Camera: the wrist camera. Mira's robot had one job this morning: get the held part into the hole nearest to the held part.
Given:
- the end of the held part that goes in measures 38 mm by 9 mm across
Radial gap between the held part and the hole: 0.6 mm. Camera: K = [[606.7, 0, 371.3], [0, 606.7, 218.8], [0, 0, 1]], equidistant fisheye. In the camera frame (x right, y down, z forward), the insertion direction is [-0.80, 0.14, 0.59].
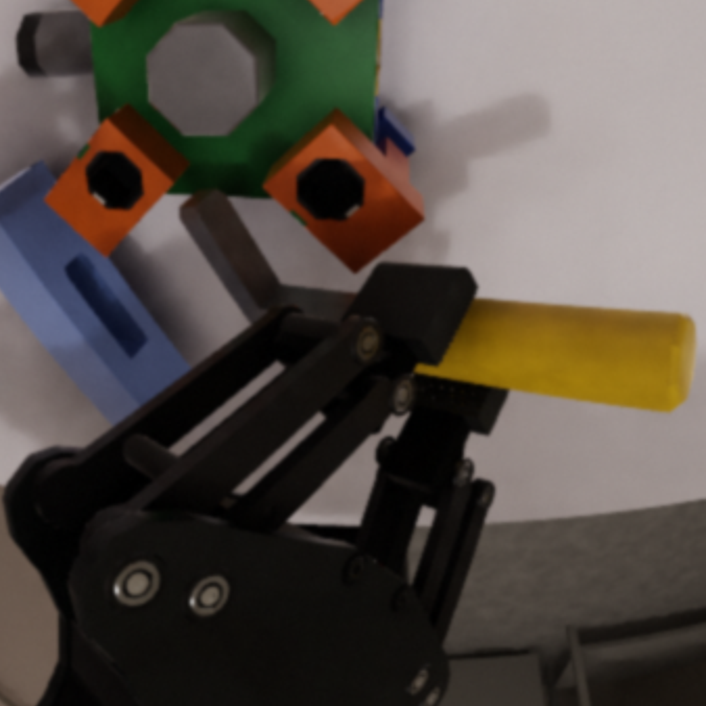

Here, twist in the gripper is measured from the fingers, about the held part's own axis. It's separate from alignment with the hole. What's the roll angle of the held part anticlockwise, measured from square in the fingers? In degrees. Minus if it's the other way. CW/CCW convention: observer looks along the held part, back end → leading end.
-6.3
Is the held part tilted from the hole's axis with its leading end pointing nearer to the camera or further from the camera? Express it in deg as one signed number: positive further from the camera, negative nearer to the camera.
5.0
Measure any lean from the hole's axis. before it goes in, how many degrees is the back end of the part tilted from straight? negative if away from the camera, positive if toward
+5.0°
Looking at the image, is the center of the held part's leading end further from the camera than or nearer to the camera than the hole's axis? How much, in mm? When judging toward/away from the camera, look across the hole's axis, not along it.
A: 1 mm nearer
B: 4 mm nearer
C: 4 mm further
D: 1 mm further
B
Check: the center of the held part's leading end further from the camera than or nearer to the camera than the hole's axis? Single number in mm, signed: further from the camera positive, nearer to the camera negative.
-4
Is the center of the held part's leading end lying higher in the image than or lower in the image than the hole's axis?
Higher
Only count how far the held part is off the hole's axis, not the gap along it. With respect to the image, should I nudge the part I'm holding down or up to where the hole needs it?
down
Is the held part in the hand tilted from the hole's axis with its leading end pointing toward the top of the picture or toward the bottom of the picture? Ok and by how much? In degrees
Up, 8.0°
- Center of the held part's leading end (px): (227, 261)
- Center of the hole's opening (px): (106, 306)
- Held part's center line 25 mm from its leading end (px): (295, 268)
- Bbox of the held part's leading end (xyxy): [177, 190, 275, 326]
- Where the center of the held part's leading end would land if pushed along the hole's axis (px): (93, 280)
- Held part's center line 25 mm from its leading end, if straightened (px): (302, 250)
